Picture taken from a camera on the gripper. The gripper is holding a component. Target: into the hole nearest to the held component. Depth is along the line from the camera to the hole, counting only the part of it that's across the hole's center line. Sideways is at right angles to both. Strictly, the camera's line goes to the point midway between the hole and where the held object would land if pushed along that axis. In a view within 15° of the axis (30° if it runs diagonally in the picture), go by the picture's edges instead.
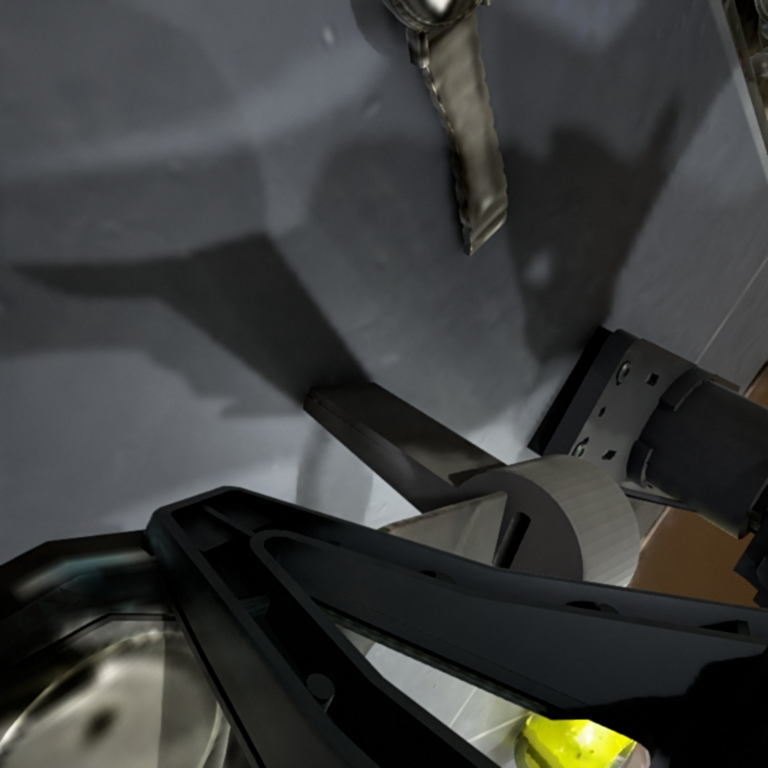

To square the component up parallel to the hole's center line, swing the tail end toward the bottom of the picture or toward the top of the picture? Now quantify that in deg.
1° up
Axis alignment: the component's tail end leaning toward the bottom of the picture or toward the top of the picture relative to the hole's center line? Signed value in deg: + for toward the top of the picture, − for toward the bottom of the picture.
-1
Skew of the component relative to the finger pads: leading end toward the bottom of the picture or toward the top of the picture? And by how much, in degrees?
1° up
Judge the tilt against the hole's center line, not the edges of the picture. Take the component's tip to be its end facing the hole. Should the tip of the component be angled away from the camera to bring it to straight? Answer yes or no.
no
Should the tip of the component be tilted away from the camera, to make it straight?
No
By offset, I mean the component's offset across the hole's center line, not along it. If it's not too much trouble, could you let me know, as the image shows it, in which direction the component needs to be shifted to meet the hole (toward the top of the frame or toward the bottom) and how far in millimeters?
Toward the bottom of the frame, 5 mm
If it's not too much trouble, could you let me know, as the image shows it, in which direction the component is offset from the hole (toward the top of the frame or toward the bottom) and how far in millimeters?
Toward the top of the frame, 5 mm
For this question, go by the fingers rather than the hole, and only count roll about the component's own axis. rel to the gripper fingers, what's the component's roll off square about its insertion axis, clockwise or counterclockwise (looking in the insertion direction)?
counterclockwise
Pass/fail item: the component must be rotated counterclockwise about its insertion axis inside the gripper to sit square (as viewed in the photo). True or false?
False
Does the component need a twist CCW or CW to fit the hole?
It needs a 13° twist CW.
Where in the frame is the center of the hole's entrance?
(505, 555)
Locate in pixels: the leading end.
(495, 534)
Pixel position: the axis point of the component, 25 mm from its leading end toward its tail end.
(430, 561)
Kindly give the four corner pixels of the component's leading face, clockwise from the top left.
(500, 490), (508, 493), (490, 578), (482, 575)
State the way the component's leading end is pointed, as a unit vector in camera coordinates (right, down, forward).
[0.63, -0.04, 0.78]
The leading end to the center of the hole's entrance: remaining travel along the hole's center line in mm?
2 mm
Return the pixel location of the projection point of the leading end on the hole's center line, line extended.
(501, 556)
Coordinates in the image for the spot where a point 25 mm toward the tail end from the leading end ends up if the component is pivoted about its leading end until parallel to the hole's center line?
(423, 561)
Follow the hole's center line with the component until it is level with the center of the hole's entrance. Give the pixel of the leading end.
(499, 533)
